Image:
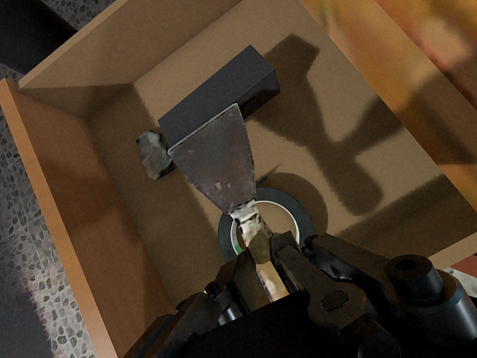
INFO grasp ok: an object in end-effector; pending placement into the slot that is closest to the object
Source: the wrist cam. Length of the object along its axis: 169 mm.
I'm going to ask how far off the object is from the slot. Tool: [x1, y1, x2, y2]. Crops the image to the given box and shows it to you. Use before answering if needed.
[80, 0, 370, 290]
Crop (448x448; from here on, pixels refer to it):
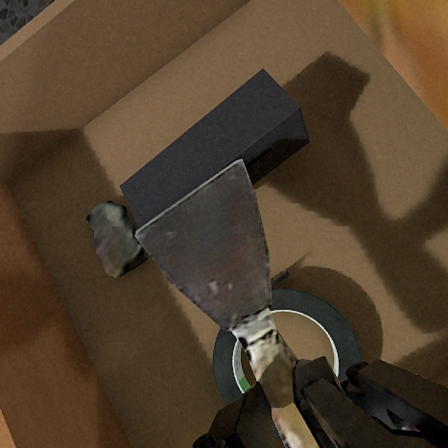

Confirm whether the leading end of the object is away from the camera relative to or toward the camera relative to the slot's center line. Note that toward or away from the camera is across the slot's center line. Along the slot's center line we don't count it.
toward

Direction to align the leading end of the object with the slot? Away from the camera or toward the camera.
away

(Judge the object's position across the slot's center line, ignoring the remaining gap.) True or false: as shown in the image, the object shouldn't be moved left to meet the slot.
True

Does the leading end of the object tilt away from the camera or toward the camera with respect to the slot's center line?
toward

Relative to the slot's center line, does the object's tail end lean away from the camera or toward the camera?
away

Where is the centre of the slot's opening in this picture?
x=220, y=186

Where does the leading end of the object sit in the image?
x=185, y=196

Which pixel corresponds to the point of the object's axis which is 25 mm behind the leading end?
x=204, y=232

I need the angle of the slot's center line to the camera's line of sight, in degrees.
50°

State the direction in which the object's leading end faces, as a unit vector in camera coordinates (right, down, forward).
[-0.47, -0.84, 0.28]

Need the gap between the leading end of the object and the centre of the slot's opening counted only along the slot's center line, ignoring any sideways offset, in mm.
11 mm

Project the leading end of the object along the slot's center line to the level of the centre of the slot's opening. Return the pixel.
x=177, y=183
